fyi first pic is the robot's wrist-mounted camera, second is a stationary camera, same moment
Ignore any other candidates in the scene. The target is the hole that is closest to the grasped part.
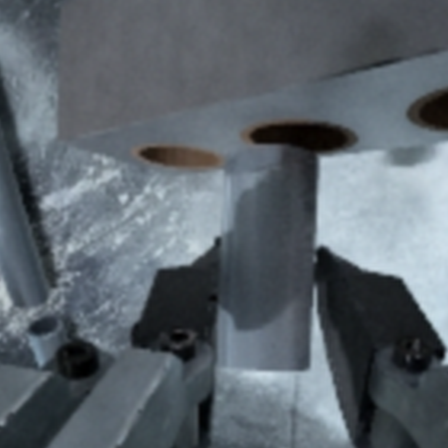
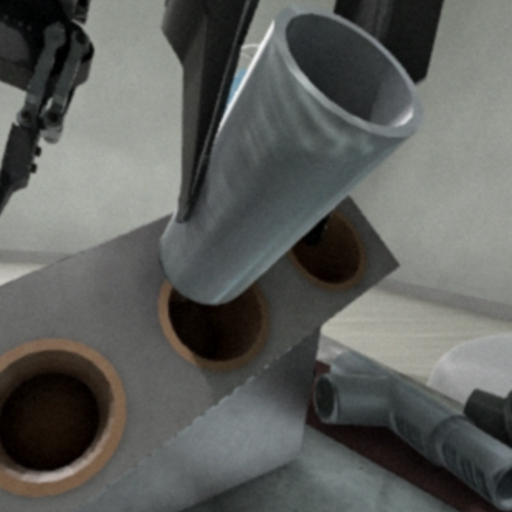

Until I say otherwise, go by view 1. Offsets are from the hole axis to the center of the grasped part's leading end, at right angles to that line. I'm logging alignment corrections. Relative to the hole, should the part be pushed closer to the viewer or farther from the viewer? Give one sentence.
It should be pushed farther from the viewer.
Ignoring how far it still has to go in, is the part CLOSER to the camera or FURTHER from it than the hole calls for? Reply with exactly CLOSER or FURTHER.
CLOSER
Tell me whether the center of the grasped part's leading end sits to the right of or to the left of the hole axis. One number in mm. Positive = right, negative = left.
-6.7
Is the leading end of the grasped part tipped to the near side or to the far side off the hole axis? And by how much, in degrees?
Far side, 5°
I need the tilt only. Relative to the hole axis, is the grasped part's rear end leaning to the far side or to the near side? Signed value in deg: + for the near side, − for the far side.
+5
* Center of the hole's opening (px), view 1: x=298, y=139
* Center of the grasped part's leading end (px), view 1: x=271, y=161
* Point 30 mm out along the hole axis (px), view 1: x=290, y=247
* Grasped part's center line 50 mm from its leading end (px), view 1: x=263, y=353
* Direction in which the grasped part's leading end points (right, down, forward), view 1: [0.04, -1.00, 0.00]
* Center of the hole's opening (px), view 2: x=216, y=311
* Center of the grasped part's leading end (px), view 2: x=204, y=260
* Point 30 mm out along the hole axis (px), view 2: x=273, y=265
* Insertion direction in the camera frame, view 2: [-0.32, 0.33, 0.89]
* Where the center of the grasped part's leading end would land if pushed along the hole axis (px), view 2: x=193, y=274
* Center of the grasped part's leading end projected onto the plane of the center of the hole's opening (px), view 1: x=274, y=126
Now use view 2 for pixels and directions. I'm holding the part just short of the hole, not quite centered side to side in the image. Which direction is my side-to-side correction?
Rightward.
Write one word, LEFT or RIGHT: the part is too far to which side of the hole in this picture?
LEFT
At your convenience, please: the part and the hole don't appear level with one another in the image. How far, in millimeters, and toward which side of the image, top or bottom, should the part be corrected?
Toward the bottom, 10.0 mm
